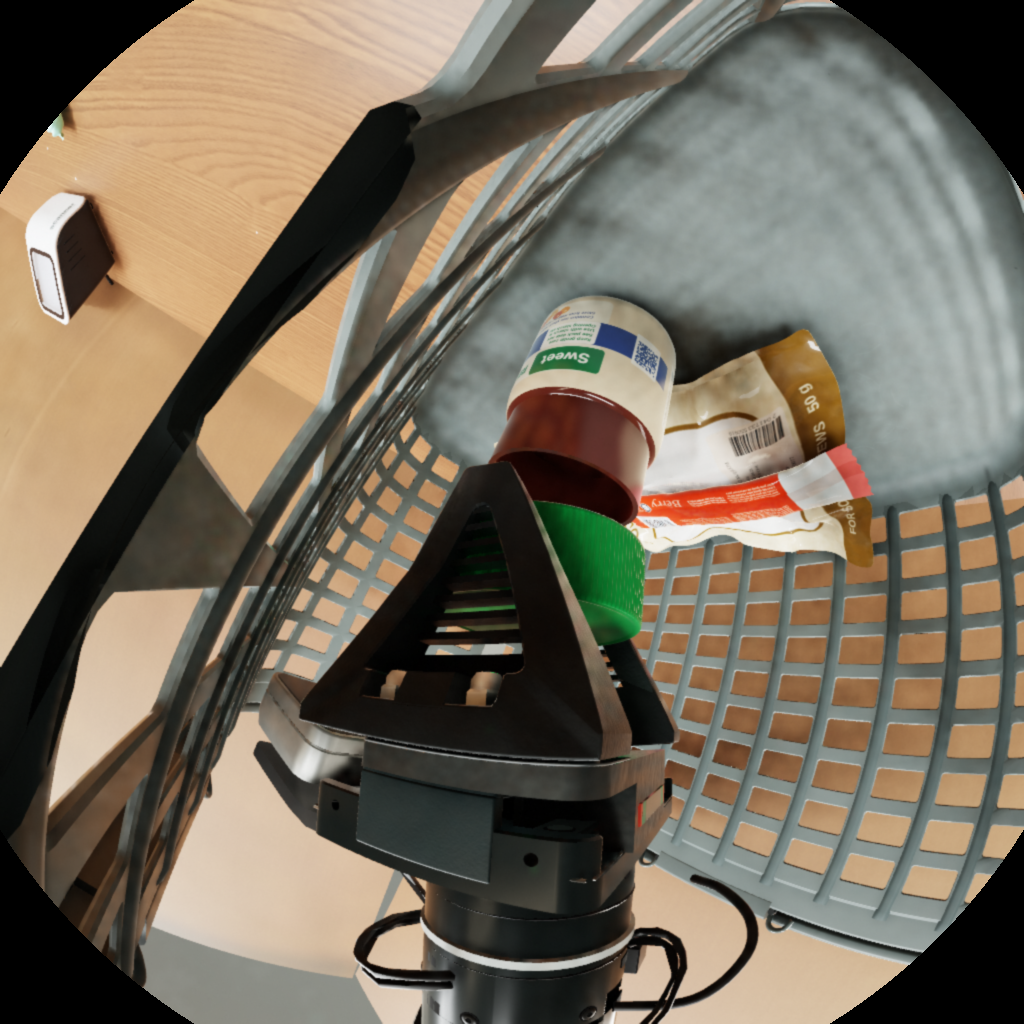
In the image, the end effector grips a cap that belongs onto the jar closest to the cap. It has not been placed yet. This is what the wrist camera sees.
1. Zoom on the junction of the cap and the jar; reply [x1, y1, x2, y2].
[370, 370, 680, 680]
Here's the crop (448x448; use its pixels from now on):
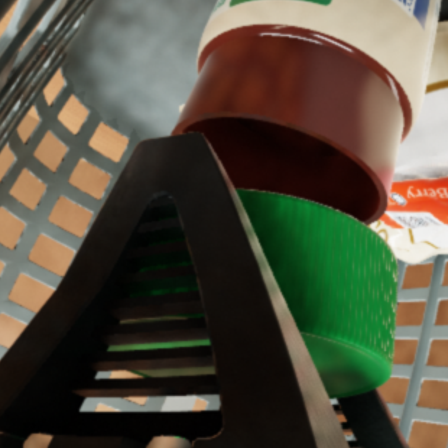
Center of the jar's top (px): (275, 180)
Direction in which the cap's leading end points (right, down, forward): [0.14, -0.86, 0.48]
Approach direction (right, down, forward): [0.35, -0.87, 0.35]
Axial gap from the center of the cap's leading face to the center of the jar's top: 26.1 mm
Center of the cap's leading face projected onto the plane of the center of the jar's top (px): (283, 168)
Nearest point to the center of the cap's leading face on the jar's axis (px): (242, 272)
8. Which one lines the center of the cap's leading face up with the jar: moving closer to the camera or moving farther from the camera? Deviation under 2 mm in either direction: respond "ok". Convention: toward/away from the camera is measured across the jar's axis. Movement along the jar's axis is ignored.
Farther
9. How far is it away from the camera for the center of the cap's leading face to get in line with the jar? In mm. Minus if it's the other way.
8.0
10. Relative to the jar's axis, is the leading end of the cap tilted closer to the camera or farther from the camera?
Farther
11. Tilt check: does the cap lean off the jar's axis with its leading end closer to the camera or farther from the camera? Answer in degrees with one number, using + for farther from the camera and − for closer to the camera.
8
